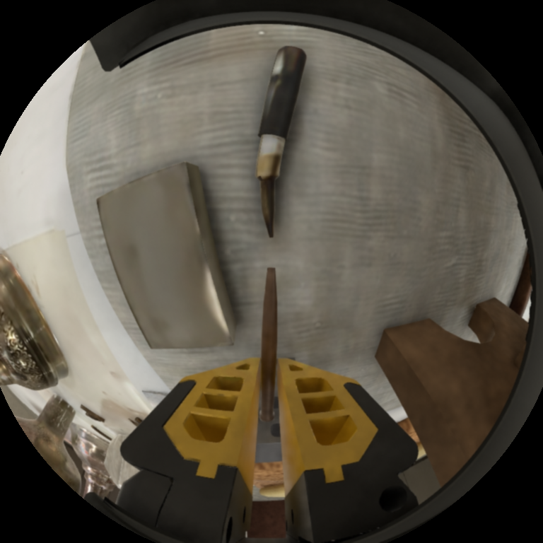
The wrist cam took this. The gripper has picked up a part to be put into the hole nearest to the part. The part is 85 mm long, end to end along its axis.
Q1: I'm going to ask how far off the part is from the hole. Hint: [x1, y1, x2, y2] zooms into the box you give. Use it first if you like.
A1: [210, 370, 310, 470]
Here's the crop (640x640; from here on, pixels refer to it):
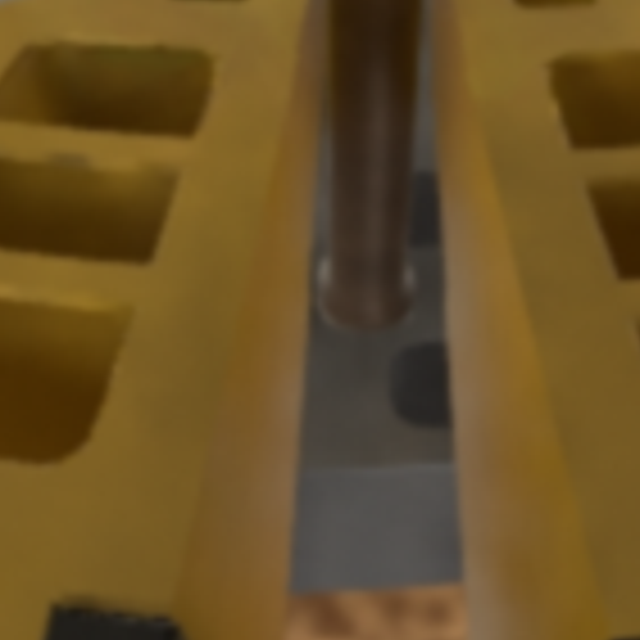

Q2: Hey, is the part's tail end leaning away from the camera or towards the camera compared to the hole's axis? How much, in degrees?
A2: 8.7 degrees away

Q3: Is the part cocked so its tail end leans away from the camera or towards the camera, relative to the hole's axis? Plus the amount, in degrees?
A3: 8.7 degrees away

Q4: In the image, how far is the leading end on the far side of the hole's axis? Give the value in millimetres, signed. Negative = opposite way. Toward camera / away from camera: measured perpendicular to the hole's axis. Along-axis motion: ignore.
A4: 0

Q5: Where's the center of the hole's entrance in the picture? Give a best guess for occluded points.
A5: [440, 383]

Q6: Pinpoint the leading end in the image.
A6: [366, 301]

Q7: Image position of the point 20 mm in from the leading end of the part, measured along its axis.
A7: [370, 163]

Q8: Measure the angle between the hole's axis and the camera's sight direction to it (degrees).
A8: 22.8

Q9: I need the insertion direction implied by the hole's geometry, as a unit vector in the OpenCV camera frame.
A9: [-0.02, 0.92, 0.39]

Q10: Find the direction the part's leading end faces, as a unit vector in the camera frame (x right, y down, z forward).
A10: [-0.03, 0.97, 0.24]

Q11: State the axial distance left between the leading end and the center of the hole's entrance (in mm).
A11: 20

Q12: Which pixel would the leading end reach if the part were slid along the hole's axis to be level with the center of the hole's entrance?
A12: [365, 383]
